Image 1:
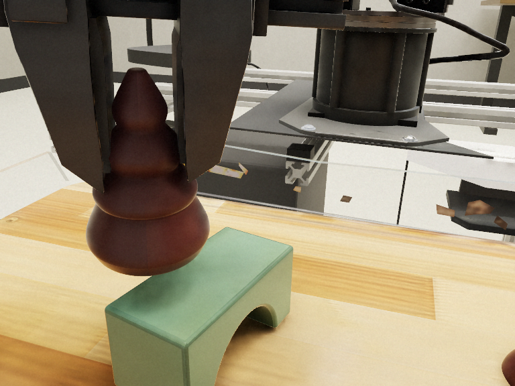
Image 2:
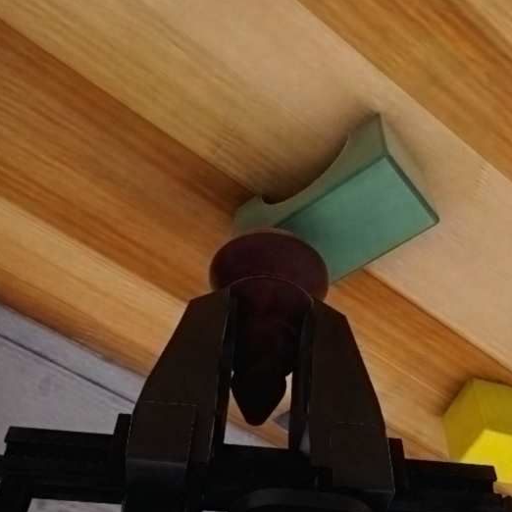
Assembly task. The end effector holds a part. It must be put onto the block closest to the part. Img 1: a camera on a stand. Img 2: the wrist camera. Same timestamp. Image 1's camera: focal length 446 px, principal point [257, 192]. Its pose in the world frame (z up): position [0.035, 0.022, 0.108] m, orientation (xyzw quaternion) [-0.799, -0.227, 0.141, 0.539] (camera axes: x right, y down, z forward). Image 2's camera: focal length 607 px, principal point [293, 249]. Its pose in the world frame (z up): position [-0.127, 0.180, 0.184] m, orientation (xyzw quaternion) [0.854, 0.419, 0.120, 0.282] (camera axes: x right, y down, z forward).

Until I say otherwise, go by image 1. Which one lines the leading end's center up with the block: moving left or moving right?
Right
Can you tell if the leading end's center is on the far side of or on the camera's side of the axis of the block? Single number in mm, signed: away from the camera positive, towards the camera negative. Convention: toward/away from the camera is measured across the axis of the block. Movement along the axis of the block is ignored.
-3.2
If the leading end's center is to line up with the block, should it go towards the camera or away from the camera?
Away
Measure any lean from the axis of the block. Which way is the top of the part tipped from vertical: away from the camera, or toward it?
toward
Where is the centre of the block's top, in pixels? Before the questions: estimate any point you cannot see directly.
[210, 272]
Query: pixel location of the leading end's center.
[151, 246]
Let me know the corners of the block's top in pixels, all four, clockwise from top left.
[101, 306], [226, 224], [295, 245], [185, 346]
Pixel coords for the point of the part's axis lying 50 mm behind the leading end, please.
[137, 75]
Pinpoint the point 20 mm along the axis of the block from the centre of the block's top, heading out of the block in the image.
[208, 214]
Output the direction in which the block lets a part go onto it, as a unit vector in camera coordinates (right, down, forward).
[-0.02, 0.92, 0.38]
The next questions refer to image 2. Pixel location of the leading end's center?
[270, 264]
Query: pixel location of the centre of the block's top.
[330, 240]
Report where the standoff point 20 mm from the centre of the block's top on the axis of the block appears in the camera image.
[331, 281]
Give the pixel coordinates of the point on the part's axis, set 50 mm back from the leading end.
[255, 416]
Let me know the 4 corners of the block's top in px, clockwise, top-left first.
[224, 257], [387, 151], [442, 223], [283, 314]
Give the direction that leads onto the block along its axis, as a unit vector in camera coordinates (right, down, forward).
[0.03, -0.58, 0.81]
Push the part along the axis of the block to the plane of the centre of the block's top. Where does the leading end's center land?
[273, 240]
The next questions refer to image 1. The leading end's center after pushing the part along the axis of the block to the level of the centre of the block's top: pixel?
[153, 282]
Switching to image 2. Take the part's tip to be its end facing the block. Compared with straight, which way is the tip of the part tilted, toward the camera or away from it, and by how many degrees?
Toward the camera, 7°
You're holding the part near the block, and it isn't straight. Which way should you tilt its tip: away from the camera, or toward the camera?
away
